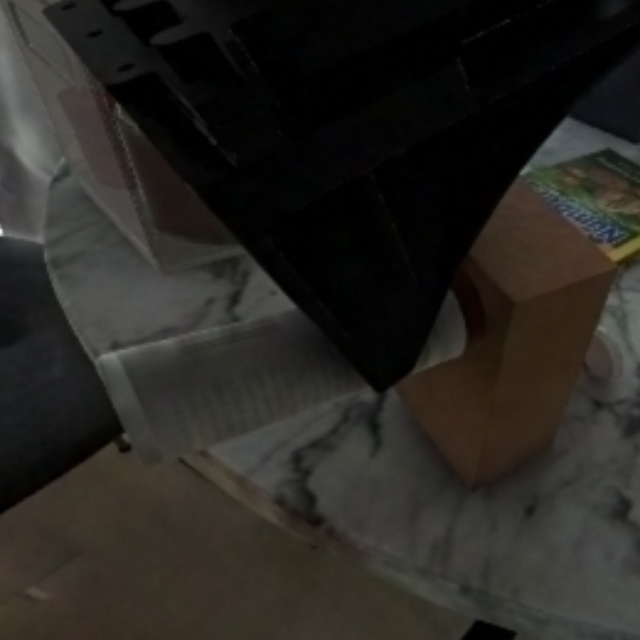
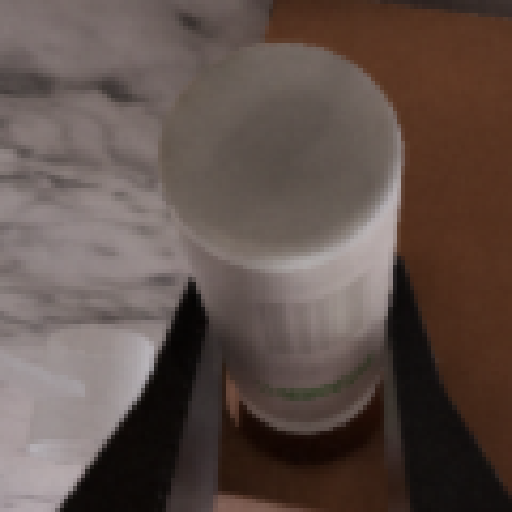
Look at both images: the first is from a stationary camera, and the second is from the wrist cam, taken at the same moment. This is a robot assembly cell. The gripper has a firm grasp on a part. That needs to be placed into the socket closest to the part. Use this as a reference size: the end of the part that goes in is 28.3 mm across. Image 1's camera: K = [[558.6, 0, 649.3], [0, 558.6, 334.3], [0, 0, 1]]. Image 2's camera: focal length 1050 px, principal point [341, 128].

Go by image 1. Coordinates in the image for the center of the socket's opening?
[459, 303]
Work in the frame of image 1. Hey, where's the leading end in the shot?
[443, 316]
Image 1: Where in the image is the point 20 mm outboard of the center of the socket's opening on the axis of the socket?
[402, 322]
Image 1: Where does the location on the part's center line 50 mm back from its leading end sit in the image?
[273, 368]
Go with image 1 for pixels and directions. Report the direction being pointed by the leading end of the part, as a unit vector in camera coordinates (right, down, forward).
[0.67, -0.30, 0.68]
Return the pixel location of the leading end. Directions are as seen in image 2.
[306, 355]
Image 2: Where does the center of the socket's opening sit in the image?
[309, 380]
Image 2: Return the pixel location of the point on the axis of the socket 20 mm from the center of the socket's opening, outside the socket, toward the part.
[302, 344]
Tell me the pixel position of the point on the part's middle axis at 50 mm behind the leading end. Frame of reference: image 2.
[293, 248]
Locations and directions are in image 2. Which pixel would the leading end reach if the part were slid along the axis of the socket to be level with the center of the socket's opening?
[308, 365]
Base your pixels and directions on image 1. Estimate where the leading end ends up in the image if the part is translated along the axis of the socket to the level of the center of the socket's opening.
[459, 311]
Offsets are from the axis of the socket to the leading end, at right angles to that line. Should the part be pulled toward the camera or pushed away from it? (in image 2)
pulled
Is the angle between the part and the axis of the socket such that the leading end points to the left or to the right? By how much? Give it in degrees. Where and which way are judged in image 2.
Left, 1°
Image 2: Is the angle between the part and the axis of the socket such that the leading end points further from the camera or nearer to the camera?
Further
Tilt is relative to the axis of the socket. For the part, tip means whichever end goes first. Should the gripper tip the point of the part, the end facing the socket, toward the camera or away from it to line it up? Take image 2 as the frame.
Toward the camera
